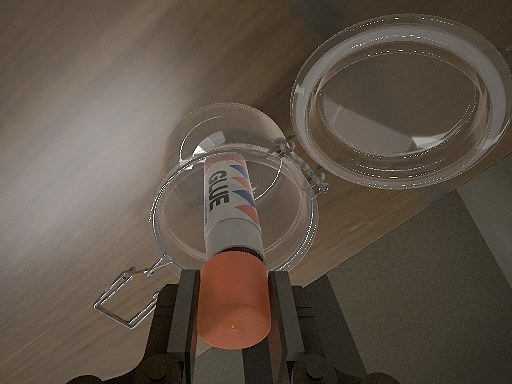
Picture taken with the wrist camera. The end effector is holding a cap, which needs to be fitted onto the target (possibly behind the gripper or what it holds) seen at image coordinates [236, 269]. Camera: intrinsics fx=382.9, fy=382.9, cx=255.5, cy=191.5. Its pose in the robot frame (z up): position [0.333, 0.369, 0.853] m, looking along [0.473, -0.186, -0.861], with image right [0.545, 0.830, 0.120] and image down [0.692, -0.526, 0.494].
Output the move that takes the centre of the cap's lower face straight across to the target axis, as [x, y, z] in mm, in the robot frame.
[0.9, 1.3, 0.0]
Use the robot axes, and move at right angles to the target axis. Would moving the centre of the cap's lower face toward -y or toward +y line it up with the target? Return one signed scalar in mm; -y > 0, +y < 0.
-1.3
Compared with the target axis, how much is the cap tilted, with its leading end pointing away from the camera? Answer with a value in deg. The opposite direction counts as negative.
-4
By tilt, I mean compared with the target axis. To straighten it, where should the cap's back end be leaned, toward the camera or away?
It should be leaned toward the camera.
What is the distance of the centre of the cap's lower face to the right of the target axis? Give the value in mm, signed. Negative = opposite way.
-1.6
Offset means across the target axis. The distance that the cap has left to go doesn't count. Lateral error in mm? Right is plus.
-1.6 mm
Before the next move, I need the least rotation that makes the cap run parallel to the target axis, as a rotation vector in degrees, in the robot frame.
[-6, -1, 0]
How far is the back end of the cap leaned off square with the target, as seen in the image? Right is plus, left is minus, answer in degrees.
-4°
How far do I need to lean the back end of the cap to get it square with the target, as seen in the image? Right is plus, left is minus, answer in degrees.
4°
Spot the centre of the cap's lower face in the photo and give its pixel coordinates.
(233,275)
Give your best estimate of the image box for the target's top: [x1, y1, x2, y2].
[206, 244, 266, 291]
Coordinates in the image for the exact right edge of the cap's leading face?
(267,273)
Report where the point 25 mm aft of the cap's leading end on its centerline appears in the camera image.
(234,328)
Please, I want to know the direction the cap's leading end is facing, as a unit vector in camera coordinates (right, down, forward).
[-0.05, -0.56, 0.83]
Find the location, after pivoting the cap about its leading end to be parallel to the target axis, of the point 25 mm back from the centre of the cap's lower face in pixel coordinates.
(238,324)
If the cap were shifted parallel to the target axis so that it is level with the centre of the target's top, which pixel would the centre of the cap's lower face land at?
(233,269)
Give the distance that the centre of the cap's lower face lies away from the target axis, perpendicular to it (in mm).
1.6 mm
